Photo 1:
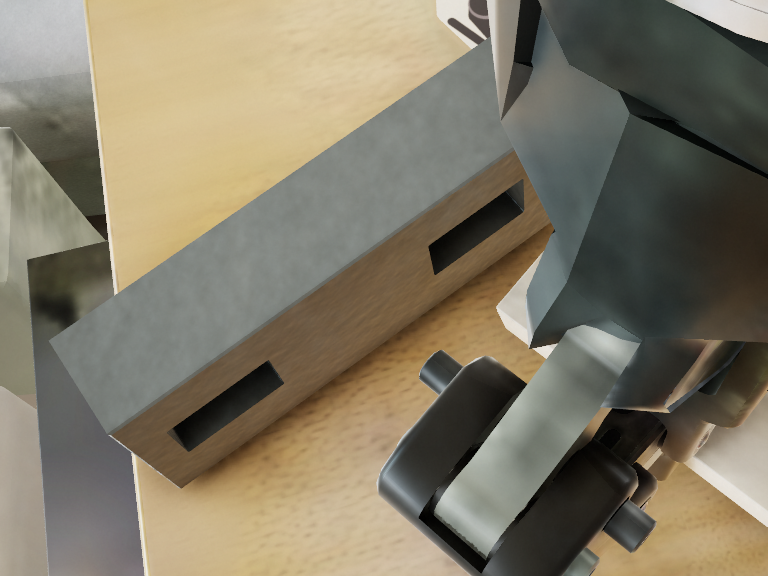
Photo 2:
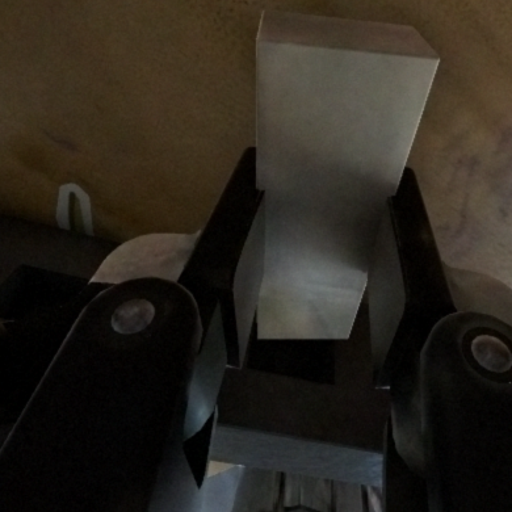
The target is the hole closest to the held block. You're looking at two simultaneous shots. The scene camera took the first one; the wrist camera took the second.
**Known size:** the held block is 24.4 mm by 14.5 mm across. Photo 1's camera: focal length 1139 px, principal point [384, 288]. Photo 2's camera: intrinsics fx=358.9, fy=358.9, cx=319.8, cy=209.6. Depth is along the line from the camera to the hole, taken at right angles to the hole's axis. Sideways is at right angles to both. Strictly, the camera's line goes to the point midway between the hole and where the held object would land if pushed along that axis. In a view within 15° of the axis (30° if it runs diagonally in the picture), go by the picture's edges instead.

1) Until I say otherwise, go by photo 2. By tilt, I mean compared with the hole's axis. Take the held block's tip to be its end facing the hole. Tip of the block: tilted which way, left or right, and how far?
10° to the right
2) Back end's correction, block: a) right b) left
a
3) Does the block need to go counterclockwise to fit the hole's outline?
No
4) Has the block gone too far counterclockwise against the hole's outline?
Yes
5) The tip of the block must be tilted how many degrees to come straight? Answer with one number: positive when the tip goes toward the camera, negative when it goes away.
+7°
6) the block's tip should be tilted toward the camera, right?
yes
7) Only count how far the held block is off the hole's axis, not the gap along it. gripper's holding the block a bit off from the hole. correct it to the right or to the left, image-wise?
to the right
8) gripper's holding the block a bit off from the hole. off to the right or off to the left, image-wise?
to the left
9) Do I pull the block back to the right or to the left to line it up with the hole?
right
